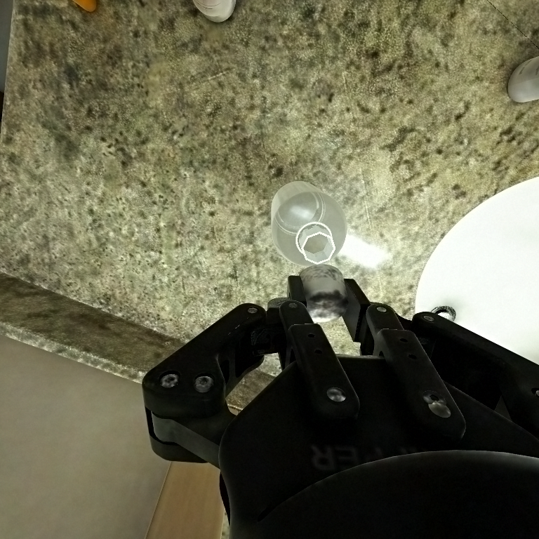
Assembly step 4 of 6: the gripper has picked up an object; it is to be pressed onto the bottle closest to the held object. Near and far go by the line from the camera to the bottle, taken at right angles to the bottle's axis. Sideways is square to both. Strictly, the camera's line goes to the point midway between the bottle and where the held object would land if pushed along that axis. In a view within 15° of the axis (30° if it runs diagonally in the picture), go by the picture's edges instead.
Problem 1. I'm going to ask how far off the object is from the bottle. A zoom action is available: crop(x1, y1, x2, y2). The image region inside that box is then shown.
crop(240, 180, 380, 320)
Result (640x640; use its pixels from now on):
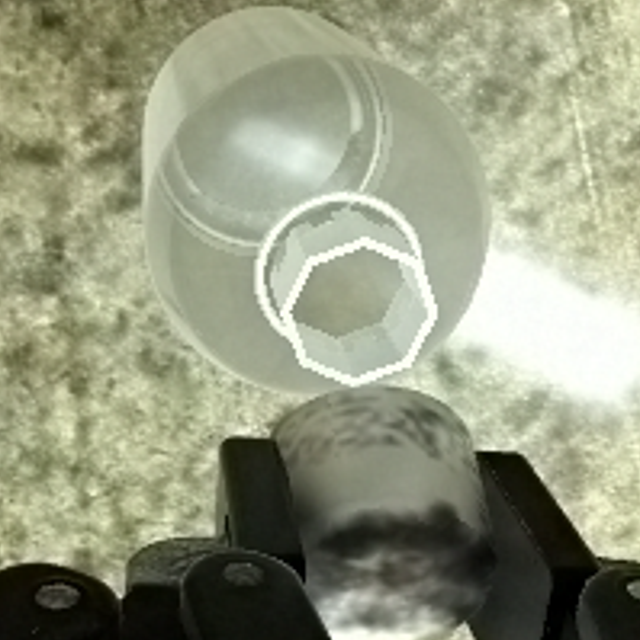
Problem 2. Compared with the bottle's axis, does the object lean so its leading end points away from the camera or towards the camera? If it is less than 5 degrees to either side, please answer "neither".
towards
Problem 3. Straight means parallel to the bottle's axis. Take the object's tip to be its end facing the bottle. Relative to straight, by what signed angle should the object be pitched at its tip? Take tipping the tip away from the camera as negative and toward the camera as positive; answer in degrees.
-19°
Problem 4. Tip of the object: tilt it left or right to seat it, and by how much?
Left by 11°
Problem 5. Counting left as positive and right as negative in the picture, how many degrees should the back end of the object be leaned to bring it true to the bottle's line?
-11°
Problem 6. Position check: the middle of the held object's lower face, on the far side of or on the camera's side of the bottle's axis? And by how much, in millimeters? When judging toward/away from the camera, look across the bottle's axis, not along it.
12.2 mm to the far side
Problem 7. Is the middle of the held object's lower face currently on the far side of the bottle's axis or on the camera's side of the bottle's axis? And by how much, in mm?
12.2 mm to the far side
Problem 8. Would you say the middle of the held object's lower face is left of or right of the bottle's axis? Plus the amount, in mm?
7.7 mm left
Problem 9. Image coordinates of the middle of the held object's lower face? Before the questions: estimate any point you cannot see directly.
(366, 462)
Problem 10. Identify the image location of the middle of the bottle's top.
(359, 313)
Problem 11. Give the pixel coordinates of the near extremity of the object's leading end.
(325, 393)
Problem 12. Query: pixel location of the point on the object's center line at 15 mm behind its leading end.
(378, 546)
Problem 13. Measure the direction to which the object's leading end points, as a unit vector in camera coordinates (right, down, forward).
[0.03, -0.69, 0.73]
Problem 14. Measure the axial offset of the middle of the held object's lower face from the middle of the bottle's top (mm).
22.1
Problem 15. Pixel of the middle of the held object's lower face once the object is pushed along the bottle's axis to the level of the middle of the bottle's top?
(342, 403)
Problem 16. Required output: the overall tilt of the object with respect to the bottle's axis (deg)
22
